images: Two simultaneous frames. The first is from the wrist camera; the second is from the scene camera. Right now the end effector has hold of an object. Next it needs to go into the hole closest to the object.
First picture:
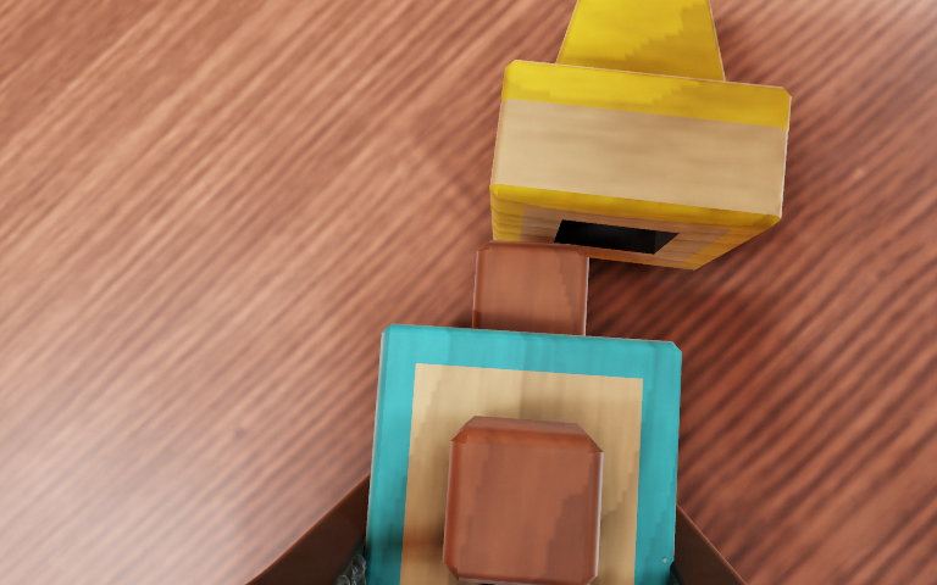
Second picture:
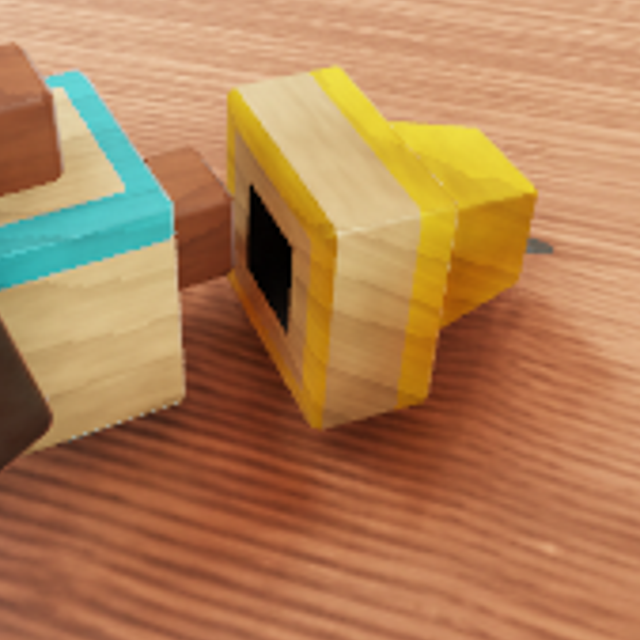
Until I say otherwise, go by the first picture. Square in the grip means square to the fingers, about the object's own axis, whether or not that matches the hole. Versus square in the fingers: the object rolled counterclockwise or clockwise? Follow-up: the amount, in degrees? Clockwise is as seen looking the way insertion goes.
clockwise, 1°
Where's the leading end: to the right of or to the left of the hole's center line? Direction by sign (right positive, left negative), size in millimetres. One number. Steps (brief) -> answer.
Leading end at (532, 249), hole at (611, 238)
Gap along the axis ≈ 2.9 mm
Pushed straight in, it lands at (534, 227)
Its miss has a component of 77.3 px left
Scale that way ≈ 7.82 px/mm
Offset = 77.3 / 7.82 = 9.9 mm
=> -9.9
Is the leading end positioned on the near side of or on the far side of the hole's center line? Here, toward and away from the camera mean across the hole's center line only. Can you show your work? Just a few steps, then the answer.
The first picture: leading end at (532, 249), hole at (611, 238)
The second picture: leading end at (217, 208), hole at (268, 258)
Let g be the gap along the axis, d the offset away from the first picture's camera, and s the offset to the right in the first picture
s ≈ -9.9 mm
In the first picture it looks 2.3 mm out along the axis: 0.98 g + 0.22 d + 0.01 s = 2.3
In the second picture it looks -7.7 mm across the axis (down is positive): 0.79 d + 0.62 s = -7.7
Solving: g = 2.9 mm, d = -2.0 mm
=> near side
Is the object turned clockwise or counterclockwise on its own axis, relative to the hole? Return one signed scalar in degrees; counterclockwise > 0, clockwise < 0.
1
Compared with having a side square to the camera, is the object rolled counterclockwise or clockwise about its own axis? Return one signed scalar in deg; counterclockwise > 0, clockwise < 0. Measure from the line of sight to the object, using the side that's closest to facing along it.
-1
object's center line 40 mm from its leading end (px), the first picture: (513, 570)
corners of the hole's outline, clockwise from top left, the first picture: (561, 219), (680, 233), (654, 254), (552, 242)
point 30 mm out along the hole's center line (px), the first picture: (585, 473)
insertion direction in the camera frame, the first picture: [0.13, -0.98, 0.12]
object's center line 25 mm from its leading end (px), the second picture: (29, 263)
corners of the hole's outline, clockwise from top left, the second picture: (248, 179), (293, 248), (288, 338), (246, 267)
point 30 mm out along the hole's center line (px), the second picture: (27, 315)
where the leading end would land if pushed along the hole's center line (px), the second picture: (239, 203)
